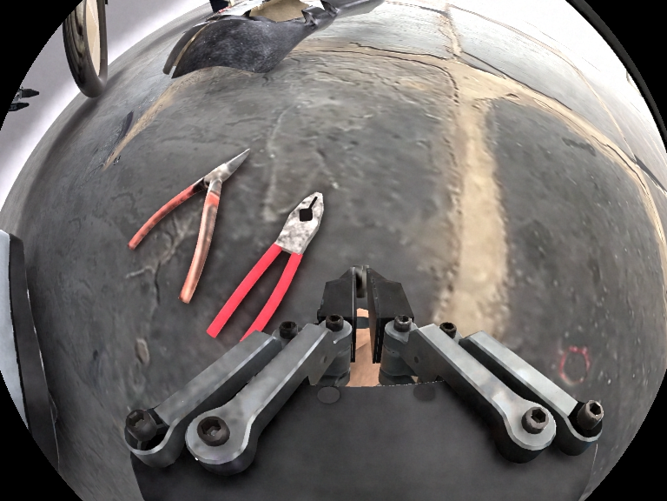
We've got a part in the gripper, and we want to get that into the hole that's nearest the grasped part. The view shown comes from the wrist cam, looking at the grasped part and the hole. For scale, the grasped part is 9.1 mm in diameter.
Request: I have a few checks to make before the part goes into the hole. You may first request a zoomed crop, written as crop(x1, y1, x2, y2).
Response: crop(320, 250, 420, 350)
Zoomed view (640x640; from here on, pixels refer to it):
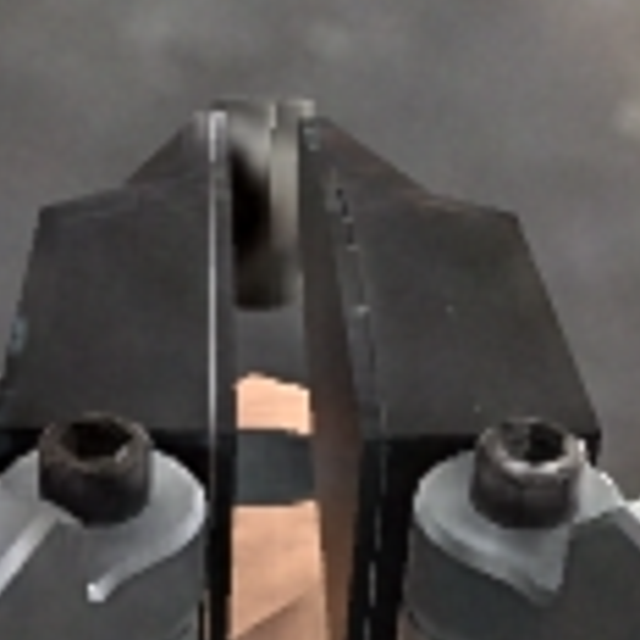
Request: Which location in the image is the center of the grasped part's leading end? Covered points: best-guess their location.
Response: x=257, y=301
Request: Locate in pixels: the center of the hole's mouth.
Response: x=260, y=464
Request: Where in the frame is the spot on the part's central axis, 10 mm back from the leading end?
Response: x=258, y=188
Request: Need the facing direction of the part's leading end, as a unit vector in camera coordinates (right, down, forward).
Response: [0.00, 1.00, -0.02]
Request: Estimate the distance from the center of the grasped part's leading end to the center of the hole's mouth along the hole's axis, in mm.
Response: 16.9
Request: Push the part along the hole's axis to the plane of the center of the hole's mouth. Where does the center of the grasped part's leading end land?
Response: x=252, y=475
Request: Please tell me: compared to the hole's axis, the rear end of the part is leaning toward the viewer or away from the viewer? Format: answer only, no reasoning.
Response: Away
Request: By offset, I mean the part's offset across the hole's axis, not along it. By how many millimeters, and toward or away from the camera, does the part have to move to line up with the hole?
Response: 2.6 mm away from the camera.
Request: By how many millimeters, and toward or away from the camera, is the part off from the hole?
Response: 2.6 mm toward the camera.
